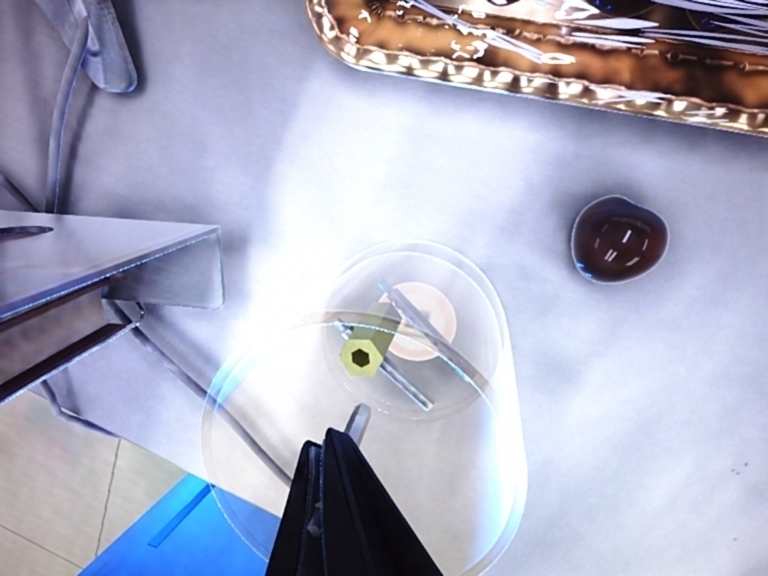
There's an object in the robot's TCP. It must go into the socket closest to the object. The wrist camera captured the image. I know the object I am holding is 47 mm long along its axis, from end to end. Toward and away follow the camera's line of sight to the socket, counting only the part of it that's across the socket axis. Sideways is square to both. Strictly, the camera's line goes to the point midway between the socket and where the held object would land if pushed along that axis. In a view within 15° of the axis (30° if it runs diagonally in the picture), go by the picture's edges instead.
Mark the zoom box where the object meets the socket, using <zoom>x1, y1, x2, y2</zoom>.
<zoom>310, 330, 440, 460</zoom>
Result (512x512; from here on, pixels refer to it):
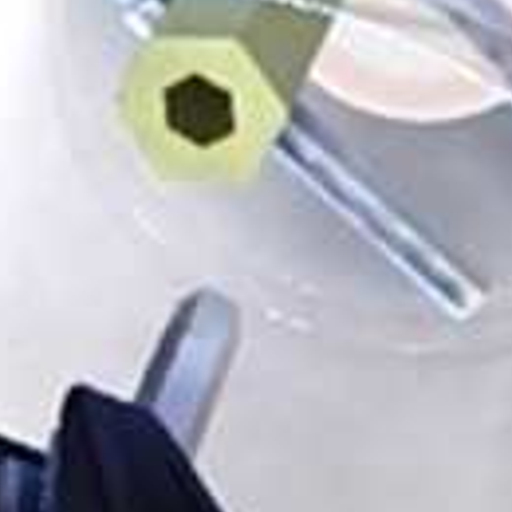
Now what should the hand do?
Shift the object 8 mm left and 10 mm towards the camera. Then push it straight in.
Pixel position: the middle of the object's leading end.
(209, 317)
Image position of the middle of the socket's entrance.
(199, 110)
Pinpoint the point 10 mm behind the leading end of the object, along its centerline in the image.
(178, 393)
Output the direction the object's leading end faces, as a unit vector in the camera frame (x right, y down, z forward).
[0.19, -0.32, 0.93]
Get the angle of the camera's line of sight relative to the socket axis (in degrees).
29°
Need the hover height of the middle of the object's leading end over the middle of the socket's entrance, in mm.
11 mm
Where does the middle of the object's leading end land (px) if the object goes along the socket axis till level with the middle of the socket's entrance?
(241, 248)
